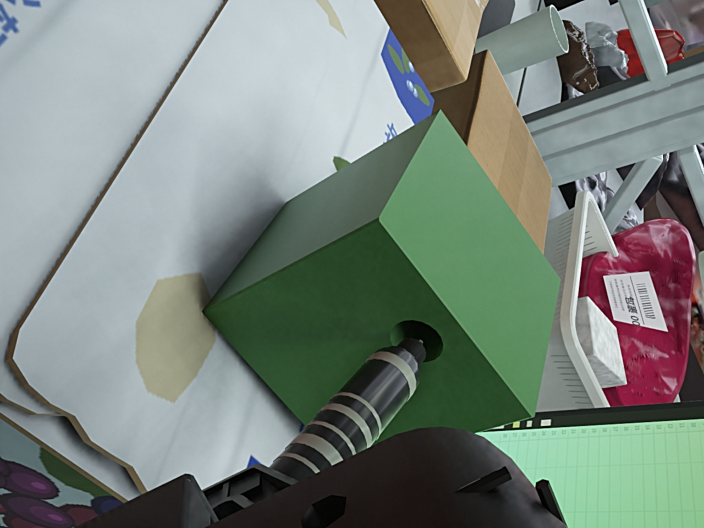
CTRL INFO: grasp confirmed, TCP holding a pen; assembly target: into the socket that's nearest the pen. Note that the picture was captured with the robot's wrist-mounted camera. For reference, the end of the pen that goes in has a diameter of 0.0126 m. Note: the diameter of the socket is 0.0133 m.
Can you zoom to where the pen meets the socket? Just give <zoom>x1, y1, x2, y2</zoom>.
<zoom>270, 280, 500, 510</zoom>
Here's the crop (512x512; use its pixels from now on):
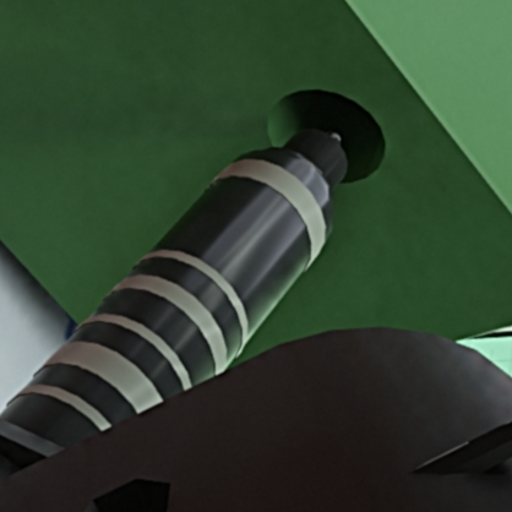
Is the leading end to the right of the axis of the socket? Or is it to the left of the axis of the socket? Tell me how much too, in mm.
0.9 mm right
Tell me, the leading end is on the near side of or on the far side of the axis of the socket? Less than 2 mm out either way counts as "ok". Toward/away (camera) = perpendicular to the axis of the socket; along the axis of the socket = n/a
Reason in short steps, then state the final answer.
Leading end at [335, 136], socket at [325, 137]
Gap along the axis ≈ 1.9 mm
Pushed straight in, it lands at [339, 124]
Its miss has a component of 16.8 px to the near side
Scale that way ≈ 6.7 px/mm
Offset = 16.8 / 6.7 = 2.5 mm
Answer: Near side
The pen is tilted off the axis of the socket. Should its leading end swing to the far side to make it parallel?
No
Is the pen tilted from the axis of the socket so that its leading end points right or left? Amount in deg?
13 degrees right
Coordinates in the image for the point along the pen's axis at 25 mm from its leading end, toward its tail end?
[220, 269]
